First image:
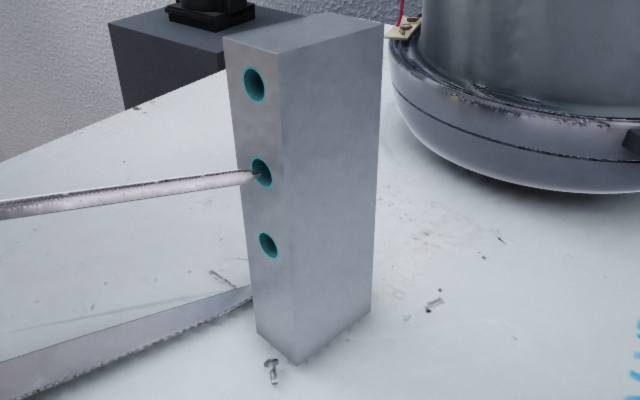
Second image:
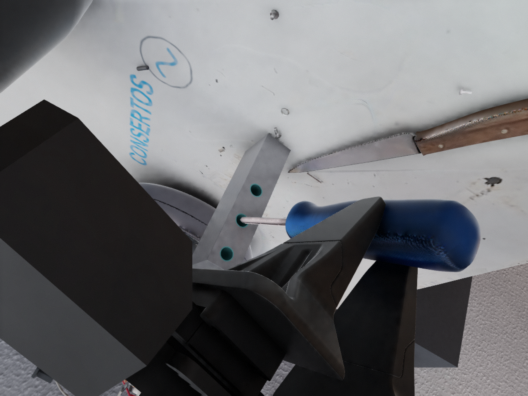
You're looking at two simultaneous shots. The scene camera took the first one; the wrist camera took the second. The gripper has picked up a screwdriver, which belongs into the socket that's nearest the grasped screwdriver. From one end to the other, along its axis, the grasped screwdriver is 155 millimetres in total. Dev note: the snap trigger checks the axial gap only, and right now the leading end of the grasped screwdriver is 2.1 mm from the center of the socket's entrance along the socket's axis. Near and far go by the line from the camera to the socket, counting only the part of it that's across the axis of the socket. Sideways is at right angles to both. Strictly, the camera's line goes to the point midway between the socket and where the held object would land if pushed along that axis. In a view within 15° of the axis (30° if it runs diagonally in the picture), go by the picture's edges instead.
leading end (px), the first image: (259, 174)
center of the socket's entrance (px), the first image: (261, 172)
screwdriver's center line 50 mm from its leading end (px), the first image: (61, 200)
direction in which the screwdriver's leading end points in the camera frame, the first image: [0.79, -0.14, 0.60]
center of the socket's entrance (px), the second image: (242, 220)
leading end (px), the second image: (240, 219)
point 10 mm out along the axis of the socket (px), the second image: (249, 217)
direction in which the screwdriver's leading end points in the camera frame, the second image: [-0.50, 0.02, 0.86]
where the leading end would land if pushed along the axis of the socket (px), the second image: (239, 220)
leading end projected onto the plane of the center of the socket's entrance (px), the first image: (265, 171)
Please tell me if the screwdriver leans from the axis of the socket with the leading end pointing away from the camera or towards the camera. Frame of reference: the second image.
away
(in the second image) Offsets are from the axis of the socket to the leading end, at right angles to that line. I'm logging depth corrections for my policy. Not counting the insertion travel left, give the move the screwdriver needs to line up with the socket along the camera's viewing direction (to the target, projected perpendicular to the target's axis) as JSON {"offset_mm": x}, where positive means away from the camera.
{"offset_mm": 2.1}
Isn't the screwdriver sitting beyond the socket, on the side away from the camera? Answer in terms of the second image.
No
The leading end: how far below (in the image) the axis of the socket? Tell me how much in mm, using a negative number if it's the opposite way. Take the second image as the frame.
-0.9
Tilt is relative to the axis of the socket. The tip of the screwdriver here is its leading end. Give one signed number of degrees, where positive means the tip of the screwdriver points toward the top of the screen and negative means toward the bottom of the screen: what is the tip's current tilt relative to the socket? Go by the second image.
13
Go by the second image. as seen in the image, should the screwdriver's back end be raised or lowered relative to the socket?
it should be raised.
